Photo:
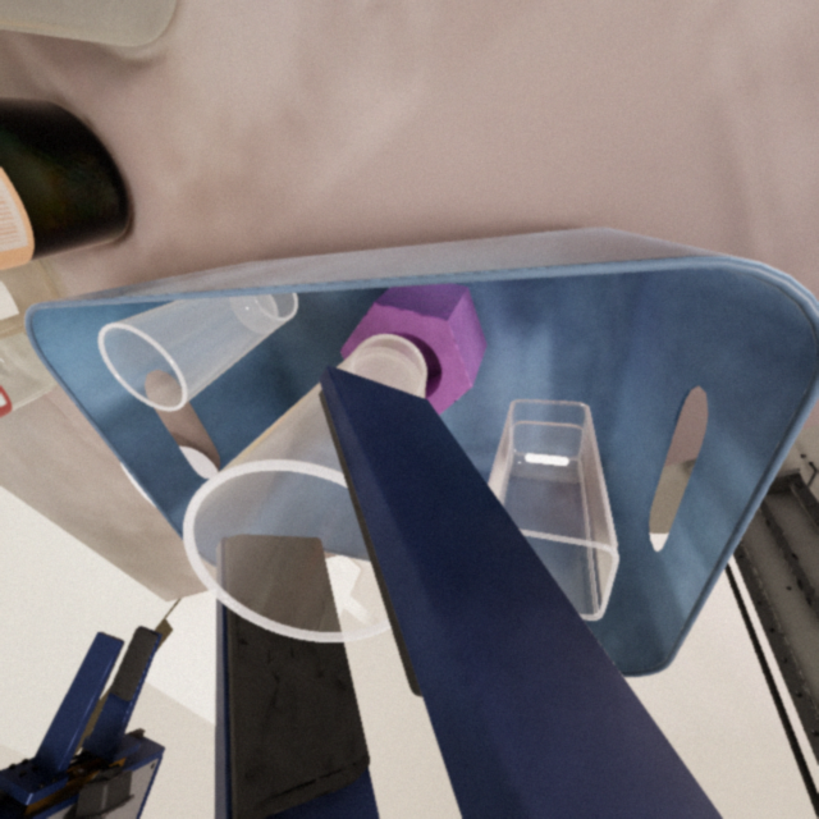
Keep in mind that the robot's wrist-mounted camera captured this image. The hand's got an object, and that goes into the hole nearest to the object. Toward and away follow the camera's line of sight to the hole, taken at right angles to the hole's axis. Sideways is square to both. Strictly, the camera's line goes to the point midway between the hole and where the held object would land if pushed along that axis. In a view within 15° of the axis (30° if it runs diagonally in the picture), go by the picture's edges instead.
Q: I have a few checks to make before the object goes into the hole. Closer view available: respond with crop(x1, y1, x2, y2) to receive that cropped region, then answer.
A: crop(140, 230, 520, 610)
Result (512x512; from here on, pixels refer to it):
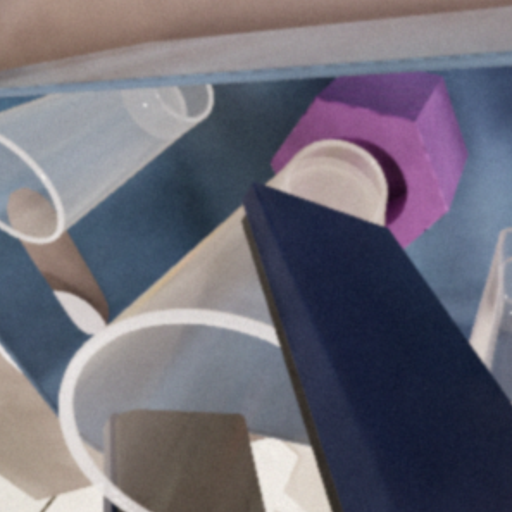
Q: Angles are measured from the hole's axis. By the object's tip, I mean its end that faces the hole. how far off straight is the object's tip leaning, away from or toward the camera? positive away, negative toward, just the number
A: +16°
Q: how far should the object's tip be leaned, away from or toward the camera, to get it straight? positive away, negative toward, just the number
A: -16°
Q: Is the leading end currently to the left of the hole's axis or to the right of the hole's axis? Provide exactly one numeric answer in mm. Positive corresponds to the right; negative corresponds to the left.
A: -4.8
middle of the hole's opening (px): [355, 186]
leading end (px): [335, 190]
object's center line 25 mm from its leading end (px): [321, 220]
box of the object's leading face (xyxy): [284, 138, 387, 237]
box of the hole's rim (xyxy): [306, 137, 407, 230]
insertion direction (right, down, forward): [0.31, -0.57, 0.76]
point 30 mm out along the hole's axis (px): [321, 237]
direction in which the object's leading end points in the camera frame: [0.11, -0.43, 0.89]
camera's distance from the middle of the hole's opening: 16.8 cm
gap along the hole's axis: 6.8 mm
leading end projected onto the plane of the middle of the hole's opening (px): [342, 180]
